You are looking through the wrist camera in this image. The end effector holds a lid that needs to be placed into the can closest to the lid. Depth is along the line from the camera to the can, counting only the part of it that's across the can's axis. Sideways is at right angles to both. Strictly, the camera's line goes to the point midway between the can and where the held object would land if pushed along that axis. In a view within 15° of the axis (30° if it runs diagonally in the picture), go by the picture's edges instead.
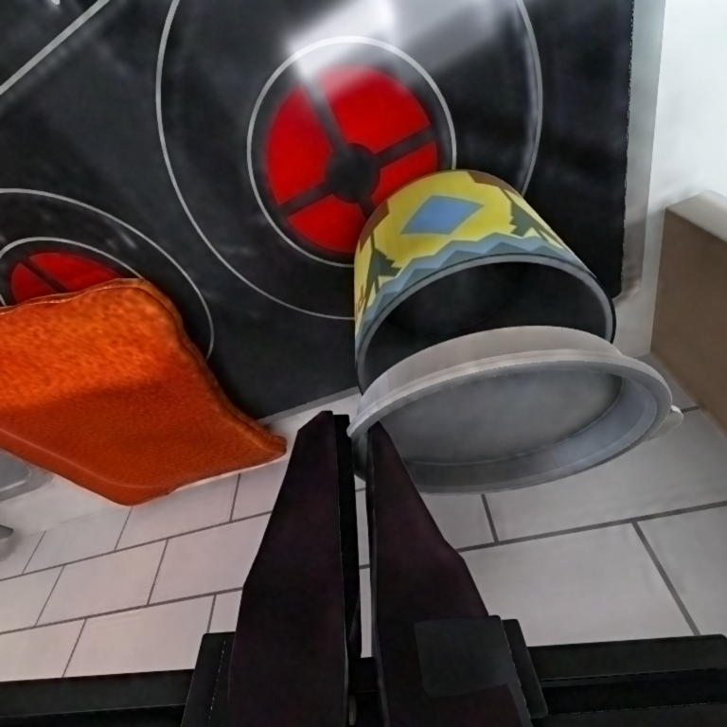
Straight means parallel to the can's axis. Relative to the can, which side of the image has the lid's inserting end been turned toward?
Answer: Right
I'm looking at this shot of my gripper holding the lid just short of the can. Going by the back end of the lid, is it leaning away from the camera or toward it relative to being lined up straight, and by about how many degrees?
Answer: Away from the camera, 9°
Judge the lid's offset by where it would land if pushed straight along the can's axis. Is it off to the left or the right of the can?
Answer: left
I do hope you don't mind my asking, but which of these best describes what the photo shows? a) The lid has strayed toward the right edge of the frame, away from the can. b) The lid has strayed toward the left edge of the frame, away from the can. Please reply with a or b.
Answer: b
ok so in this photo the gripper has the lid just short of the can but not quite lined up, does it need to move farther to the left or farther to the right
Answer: farther to the right
